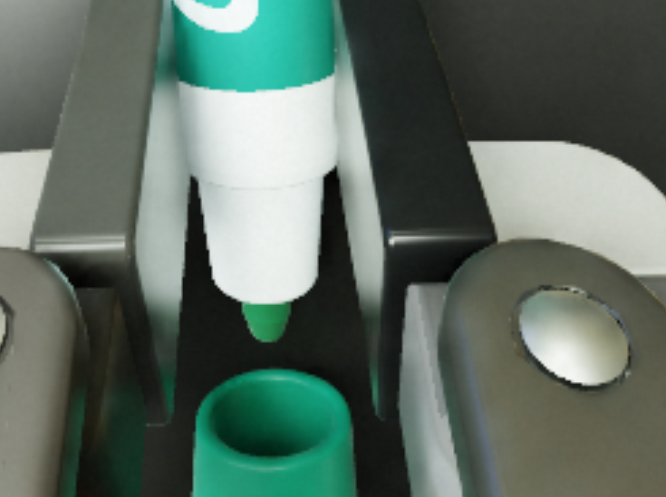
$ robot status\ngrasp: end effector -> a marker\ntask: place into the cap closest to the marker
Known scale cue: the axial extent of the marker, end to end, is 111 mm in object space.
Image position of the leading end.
[267, 334]
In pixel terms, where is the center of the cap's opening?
[272, 413]
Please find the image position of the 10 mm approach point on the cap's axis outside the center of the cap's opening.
[265, 323]
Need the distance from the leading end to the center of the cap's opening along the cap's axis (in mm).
7 mm
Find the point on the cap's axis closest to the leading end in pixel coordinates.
[267, 350]
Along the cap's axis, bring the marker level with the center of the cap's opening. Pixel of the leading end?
[272, 395]
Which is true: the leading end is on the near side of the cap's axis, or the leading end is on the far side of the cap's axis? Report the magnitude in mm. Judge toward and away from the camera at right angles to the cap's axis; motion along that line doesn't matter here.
far side, 3 mm
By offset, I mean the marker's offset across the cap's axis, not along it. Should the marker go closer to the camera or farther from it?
Closer
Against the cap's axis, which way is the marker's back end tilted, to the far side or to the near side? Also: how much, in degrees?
near side, 5°
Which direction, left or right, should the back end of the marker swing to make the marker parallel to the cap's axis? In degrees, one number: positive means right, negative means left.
-1
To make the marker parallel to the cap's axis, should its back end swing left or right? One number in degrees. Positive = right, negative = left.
-1
